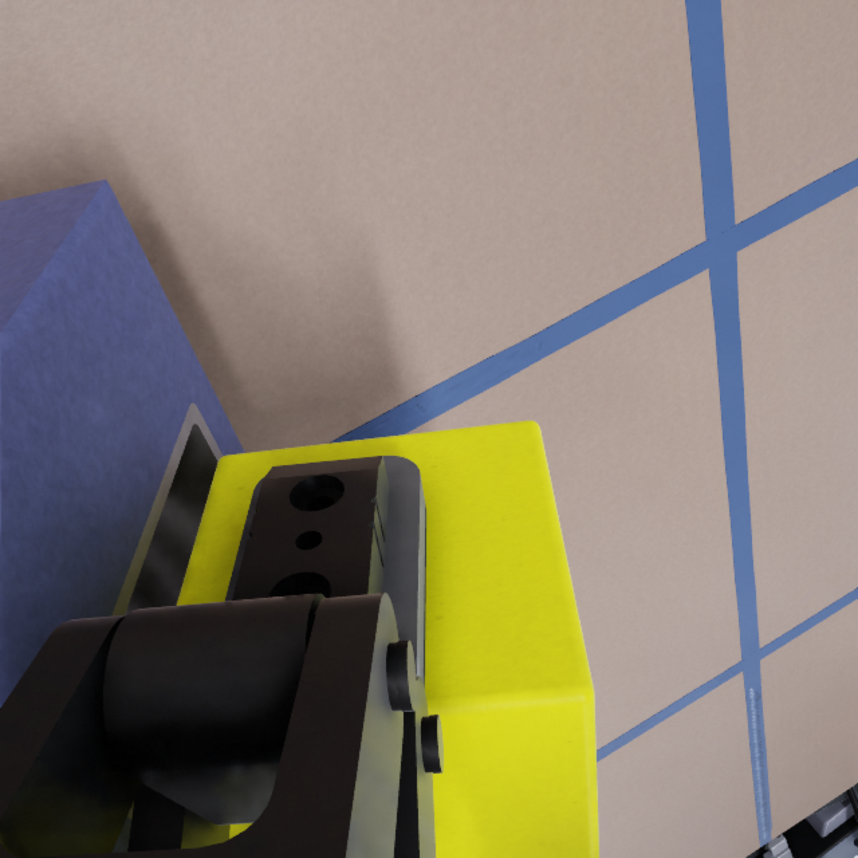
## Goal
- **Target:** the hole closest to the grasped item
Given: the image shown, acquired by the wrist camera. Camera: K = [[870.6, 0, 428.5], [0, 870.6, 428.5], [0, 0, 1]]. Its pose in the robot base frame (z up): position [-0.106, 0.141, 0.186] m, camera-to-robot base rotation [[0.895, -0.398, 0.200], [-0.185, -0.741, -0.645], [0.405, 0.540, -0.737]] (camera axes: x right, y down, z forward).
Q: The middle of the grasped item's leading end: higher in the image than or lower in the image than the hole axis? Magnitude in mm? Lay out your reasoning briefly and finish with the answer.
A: Leading end at [231, 688], hole at [221, 662]
Gap along the axis ≈ 6.1 mm
Pushed straight in, it lands at [193, 692]
Its miss has a component of 27.1 px down in the image
Scale that way ≈ 6.76 px/mm
Offset = 27.1 / 6.76 = 4.0 mm
Answer: 4.0 mm lower

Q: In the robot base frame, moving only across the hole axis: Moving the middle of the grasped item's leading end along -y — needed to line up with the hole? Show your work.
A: Move down in the image ≈ -4.0 mm, along [-0.35, -0.57, 0.74]
Move farther from the camera ≈ 10.0 mm, along [0.28, -0.82, -0.50]
y: -4.0 × -0.57 + 10.0 × -0.82 = -5.9 mm
Answer: yes

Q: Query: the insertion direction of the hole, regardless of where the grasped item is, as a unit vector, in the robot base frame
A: [-0.89, -0.04, -0.45]

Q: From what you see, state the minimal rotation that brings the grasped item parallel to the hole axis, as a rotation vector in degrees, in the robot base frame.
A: [-2, -4, 5]

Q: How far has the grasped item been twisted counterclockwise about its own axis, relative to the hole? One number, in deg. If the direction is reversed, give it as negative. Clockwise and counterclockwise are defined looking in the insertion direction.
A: -6

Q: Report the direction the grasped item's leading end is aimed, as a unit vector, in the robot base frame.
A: [-0.92, 0.06, -0.39]

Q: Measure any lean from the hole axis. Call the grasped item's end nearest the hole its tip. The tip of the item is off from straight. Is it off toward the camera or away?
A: toward

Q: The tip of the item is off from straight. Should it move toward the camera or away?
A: away

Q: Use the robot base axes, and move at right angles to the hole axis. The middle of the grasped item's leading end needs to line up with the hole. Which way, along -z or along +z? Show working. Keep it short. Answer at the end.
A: Move down in the image ≈ -4.0 mm, along [-0.35, -0.57, 0.74]
Move farther from the camera ≈ 10.0 mm, along [0.28, -0.82, -0.50]
z: -4.0 × 0.74 + 10.0 × -0.5 = -8.0 mm
Answer: -z

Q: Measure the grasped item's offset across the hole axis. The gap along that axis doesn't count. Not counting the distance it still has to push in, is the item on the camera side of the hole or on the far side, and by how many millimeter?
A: On the camera side, 10.0 mm.

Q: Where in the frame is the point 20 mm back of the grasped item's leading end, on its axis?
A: [367, 675]

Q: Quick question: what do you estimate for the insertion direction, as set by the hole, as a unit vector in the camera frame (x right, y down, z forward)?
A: [-0.97, 0.14, 0.18]

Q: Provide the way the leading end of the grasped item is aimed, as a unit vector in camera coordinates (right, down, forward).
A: [-0.99, 0.12, 0.06]

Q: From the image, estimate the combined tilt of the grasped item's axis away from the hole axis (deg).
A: 7
